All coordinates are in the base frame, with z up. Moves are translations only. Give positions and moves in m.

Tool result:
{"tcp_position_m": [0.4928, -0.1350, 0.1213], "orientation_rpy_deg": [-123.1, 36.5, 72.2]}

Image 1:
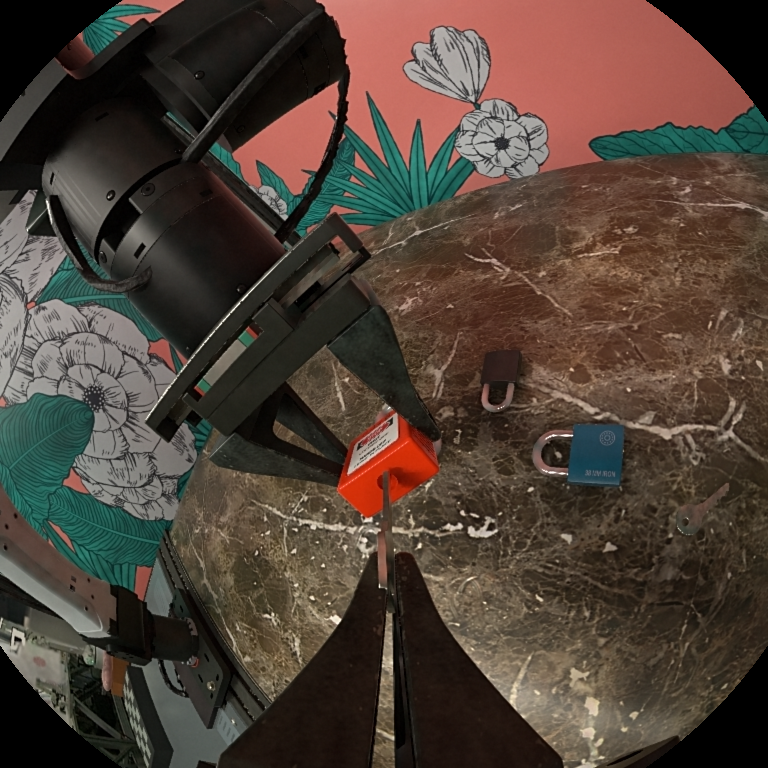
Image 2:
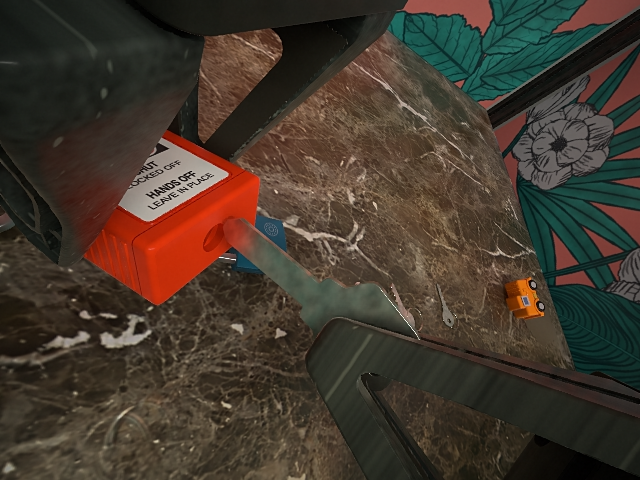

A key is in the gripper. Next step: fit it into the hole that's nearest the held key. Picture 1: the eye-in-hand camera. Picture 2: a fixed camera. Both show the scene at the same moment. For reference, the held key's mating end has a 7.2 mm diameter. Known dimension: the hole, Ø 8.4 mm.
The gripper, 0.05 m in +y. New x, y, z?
[0.4928, -0.0850, 0.1213]
